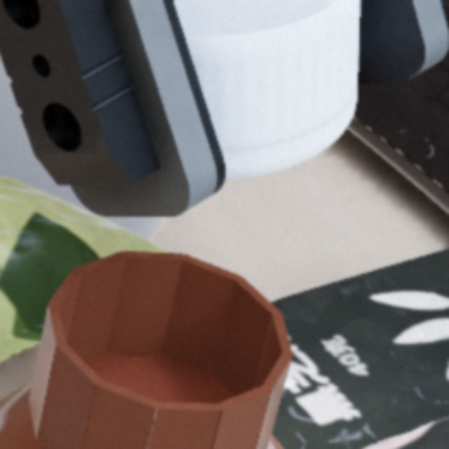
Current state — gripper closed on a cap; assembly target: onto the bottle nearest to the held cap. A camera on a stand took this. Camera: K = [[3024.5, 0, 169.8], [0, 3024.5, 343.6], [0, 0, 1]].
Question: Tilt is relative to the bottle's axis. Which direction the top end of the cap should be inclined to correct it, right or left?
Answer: It should be inclined to the right.
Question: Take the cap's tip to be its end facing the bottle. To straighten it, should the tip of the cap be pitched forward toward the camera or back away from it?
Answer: The tip should be pitched back away from the camera.
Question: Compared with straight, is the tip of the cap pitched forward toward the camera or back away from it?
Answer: The tip is pitched forward toward the camera.
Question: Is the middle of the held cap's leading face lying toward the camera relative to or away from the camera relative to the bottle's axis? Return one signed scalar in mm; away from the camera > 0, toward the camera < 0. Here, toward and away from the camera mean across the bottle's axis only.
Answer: 13.5
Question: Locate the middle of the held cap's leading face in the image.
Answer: (208, 107)
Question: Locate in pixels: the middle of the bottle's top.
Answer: (170, 328)
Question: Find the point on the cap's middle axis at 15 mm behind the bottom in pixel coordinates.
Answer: (209, 6)
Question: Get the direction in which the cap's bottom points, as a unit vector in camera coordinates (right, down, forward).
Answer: [0.00, 0.82, 0.57]
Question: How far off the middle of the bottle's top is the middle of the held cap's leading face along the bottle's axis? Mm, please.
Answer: 26.9 mm
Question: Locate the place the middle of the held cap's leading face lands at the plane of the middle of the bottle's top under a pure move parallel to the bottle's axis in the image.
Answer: (172, 265)
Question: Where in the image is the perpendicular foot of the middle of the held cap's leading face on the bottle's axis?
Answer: (208, 169)
